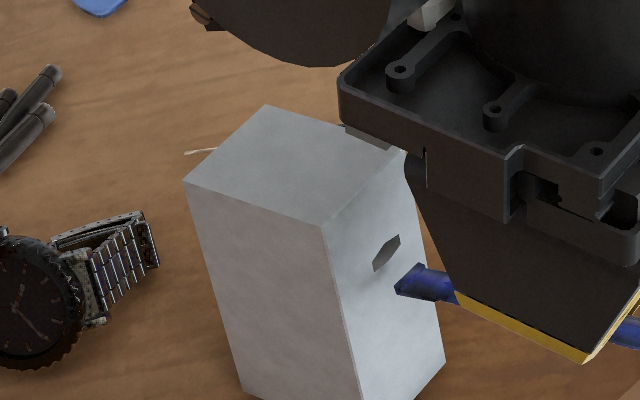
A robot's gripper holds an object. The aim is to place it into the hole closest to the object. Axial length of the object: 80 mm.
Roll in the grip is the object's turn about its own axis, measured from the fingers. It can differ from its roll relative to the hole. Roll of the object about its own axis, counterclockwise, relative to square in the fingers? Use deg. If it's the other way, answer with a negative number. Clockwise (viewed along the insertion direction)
-2
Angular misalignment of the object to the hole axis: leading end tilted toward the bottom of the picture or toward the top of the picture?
down
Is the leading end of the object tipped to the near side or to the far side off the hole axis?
far side
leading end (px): [406, 278]
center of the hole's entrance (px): [386, 252]
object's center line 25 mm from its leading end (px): [482, 295]
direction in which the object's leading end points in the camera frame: [-0.74, -0.14, 0.66]
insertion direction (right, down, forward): [-0.79, -0.26, 0.56]
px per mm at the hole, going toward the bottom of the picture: 3.8
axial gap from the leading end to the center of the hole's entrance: 9.0 mm
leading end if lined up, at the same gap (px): [413, 261]
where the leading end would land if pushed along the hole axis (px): [379, 268]
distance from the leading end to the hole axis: 4.8 mm
